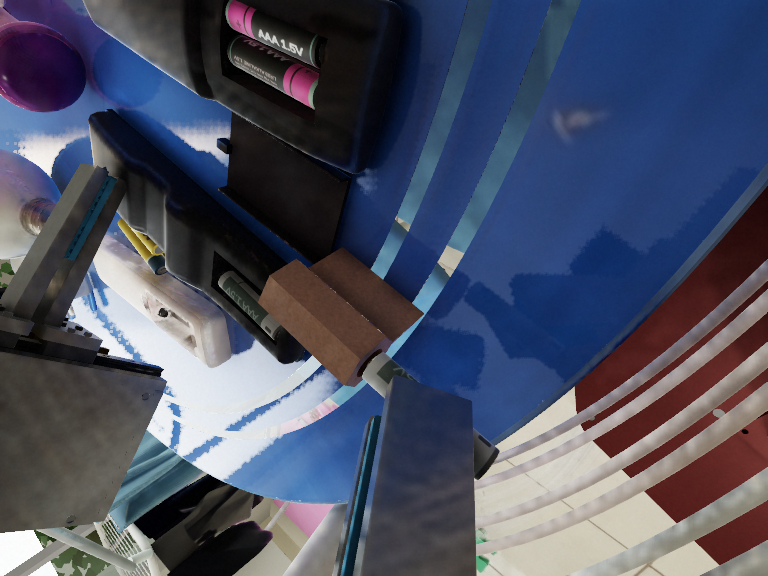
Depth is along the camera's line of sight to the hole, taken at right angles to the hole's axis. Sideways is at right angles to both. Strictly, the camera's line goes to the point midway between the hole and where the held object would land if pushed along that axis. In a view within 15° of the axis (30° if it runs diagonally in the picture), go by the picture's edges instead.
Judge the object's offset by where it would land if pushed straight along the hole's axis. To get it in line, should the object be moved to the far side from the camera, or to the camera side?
To the far side from the camera, 7 mm.

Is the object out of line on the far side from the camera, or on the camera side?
On the camera side, 7 mm.
